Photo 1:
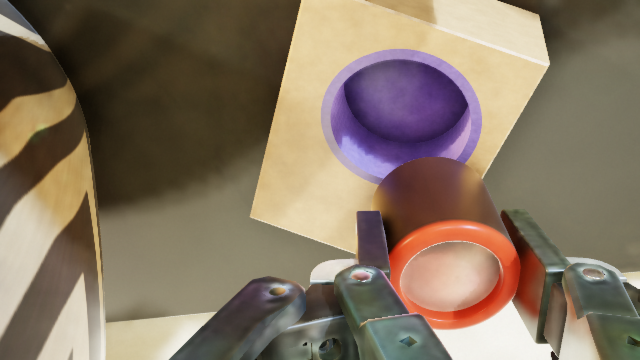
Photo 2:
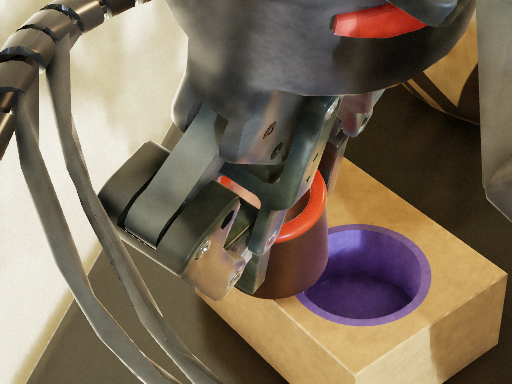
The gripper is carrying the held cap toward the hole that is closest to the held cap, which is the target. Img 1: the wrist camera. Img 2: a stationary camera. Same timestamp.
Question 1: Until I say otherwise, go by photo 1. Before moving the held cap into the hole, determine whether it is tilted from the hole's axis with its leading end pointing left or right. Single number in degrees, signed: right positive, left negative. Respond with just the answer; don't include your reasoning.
-11
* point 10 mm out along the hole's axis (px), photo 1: (395, 142)
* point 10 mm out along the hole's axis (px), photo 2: (359, 251)
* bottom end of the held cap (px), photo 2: (273, 252)
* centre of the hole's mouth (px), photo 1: (399, 124)
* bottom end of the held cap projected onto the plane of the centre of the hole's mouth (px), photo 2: (273, 262)
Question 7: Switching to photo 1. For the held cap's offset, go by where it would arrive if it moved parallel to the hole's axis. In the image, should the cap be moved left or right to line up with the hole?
Left
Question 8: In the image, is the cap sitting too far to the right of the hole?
Yes
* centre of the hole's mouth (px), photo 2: (359, 272)
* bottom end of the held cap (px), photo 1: (429, 208)
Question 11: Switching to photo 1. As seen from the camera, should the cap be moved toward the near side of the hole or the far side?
near
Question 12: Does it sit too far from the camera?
Yes.
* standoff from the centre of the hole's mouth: 5 mm
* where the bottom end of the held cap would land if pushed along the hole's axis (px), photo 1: (430, 198)
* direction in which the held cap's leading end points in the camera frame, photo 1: [0.03, -0.51, 0.86]
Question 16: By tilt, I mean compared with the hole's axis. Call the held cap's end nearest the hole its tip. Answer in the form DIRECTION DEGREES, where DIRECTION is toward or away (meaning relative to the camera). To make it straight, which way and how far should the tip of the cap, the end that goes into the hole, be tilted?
toward 7
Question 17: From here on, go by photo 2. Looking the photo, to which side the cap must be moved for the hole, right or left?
Right
